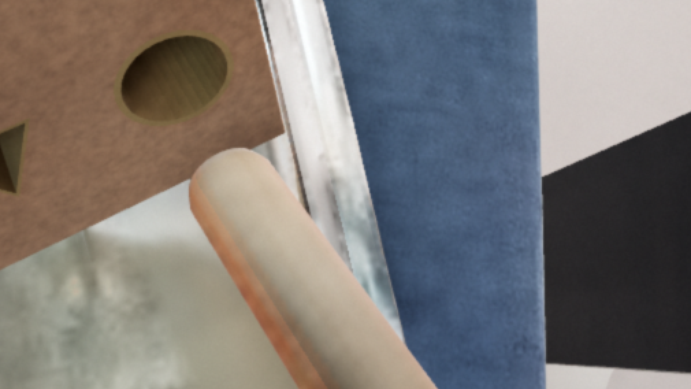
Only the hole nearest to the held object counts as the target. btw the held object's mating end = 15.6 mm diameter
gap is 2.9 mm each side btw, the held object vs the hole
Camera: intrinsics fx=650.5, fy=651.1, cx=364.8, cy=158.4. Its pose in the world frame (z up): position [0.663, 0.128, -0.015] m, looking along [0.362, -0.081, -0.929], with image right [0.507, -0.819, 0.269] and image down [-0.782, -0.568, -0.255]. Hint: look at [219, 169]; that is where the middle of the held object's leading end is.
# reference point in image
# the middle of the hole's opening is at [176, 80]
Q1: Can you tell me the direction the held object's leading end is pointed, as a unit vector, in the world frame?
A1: [0.41, 0.78, -0.47]

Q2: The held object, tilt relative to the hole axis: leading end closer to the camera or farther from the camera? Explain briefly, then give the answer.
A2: Leading end at [219, 169]
30 mm back along its center line: [307, 299]
If it were straight, that would be at [298, 308]
The difference has a component of 2.4 px closer to the camera
At about 2.57 px/mm, that's 2.4 / 2.57 = 0.9 mm
Its rear end leans asin(0.9 / 30) = 2° that way, so its leading end points farther from the camera
Answer: farther

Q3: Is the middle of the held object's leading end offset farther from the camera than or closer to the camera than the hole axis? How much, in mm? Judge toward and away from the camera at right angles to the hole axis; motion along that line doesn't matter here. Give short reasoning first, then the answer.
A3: Leading end at [219, 169], hole at [176, 80]
Gap along the axis ≈ 25.7 mm
Pushed straight in, it lands at [167, 77]
Its miss has a component of 7.1 px closer to the camera
Scale that way ≈ 3.7 px/mm
Offset = 7.1 / 3.7 = 1.9 mm
Answer: closer, 1.9 mm

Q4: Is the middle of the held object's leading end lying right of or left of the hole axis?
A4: left

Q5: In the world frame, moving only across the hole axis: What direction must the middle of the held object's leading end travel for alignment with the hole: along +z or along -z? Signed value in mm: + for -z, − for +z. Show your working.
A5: Move right ≈ 1.2 mm, along [0.88, -0.44, 0.17]
Move farther from the camera ≈ 1.9 mm, along [-0.05, -0.46, -0.89]
z: 1.2 × 0.17 + 1.9 × -0.89 = -1.5 mm
Answer: +1.5

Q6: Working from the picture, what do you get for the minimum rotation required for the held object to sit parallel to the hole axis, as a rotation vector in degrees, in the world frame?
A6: [1, -2, -3]

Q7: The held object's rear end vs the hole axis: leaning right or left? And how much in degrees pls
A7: right, 3°

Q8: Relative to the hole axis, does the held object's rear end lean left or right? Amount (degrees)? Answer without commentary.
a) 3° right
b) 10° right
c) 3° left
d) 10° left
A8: a

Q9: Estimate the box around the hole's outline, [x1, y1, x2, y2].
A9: [121, 35, 227, 121]

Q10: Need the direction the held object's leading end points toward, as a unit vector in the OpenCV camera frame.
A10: [-0.56, -0.65, 0.52]

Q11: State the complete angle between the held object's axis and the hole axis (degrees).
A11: 4°
